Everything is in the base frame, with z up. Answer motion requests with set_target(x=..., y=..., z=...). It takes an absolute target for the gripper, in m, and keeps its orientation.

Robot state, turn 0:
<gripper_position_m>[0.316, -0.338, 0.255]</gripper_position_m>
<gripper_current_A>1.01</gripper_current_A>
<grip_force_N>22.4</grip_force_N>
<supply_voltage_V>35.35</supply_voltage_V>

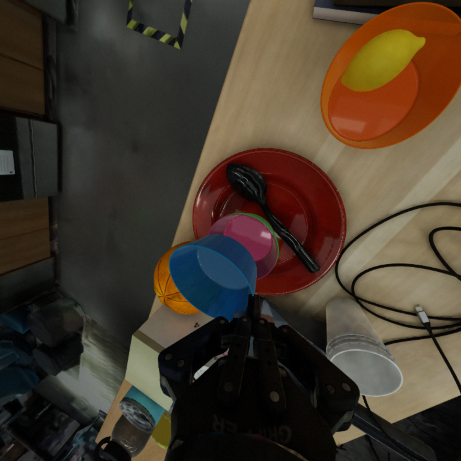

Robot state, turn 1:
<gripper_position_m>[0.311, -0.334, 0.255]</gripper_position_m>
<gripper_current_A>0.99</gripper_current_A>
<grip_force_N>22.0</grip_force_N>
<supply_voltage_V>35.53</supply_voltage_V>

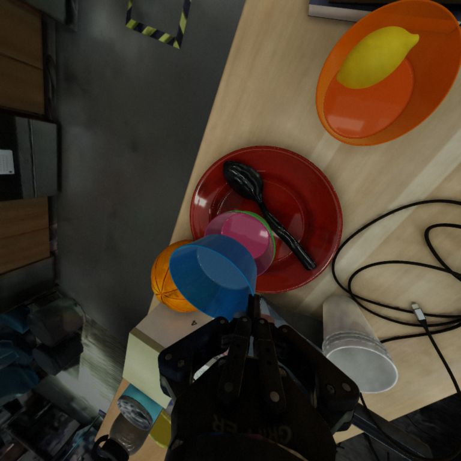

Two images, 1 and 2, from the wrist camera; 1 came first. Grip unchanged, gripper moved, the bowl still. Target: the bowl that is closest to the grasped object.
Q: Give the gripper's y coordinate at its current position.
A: -0.334 m
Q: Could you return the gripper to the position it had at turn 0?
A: set_target(x=0.316, y=-0.338, z=0.255)
